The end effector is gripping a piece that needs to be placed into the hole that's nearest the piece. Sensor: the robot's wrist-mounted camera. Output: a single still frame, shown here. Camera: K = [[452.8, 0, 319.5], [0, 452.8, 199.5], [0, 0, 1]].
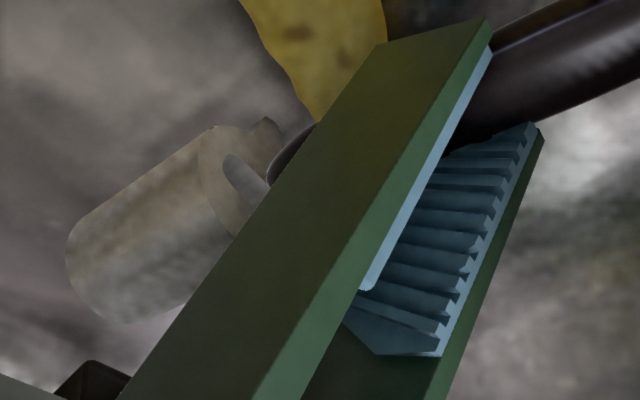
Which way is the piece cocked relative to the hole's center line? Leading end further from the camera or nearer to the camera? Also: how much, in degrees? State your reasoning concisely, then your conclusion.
If it were straight, the piece would be seen about 59° from end-on
It's seen about 54° from end-on
Its back end leans 59 - 54 = 5° nearer to the camera, so its leading end points further from the camera
=> further, 5 degrees
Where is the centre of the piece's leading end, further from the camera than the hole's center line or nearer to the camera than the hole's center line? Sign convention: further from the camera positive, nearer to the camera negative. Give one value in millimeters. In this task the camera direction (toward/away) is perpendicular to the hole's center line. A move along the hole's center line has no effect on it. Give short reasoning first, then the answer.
Leading end at x=274, y=186, hole at x=254, y=189
Gap along the axis ≈ 2.4 mm
Pushed straight in, it lands at x=267, y=190
Its miss has a component of 10.0 px further from the camera
Scale that way ≈ 2.2 px/mm
Offset = 10.0 / 2.2 = 4.5 mm
=> 4.5
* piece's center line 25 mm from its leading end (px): x=358, y=148
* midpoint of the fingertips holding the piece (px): x=456, y=96
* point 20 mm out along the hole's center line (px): x=320, y=151
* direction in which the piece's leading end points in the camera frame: [-0.79, 0.32, 0.52]
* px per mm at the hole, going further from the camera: 2.3
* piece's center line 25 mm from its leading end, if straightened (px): x=358, y=139
